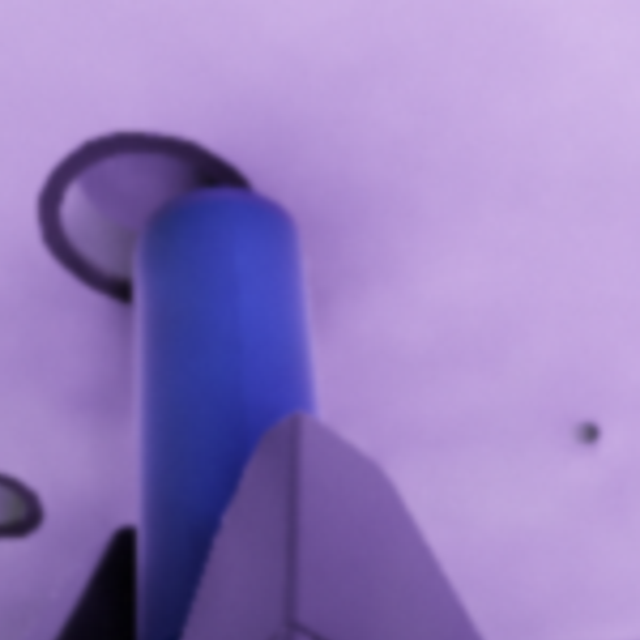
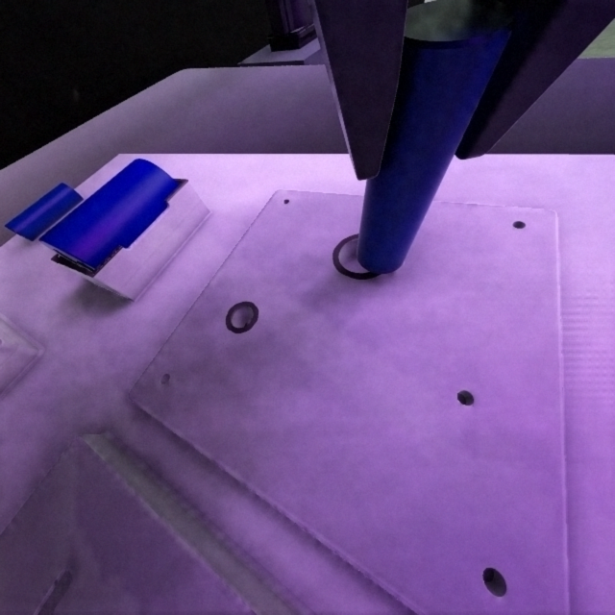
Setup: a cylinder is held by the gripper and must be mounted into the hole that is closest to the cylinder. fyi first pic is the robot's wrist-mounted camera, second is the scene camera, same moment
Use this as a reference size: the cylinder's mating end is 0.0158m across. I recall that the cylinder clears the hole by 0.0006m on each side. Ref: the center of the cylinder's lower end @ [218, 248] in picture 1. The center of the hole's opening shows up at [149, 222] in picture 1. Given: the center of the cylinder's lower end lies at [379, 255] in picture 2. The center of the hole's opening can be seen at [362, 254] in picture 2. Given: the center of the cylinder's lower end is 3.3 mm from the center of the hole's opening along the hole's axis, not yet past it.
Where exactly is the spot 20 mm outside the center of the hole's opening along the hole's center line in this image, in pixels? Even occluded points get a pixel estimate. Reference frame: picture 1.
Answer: [122, 371]
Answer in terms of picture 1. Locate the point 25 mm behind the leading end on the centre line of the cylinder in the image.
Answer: [231, 445]
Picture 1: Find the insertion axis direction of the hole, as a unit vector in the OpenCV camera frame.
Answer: [0.10, -0.78, 0.62]
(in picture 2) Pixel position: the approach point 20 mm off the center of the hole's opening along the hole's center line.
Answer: [362, 206]
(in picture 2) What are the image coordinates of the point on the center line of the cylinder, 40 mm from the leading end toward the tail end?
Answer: [425, 106]
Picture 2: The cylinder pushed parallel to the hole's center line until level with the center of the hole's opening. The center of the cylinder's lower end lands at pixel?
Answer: [379, 261]
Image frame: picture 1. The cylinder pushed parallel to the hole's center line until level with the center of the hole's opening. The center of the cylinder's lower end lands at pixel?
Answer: [221, 225]
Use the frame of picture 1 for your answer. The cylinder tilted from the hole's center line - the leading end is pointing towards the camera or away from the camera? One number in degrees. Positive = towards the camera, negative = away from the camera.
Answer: -1
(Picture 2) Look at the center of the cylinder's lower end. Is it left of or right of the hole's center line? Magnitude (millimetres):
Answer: Right, 6 mm
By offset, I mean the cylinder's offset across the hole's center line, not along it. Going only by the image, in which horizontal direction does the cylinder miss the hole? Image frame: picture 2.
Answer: Rightward
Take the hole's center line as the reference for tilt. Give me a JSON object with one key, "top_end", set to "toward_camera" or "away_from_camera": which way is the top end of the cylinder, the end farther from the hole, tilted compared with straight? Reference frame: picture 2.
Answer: {"top_end": "toward_camera"}
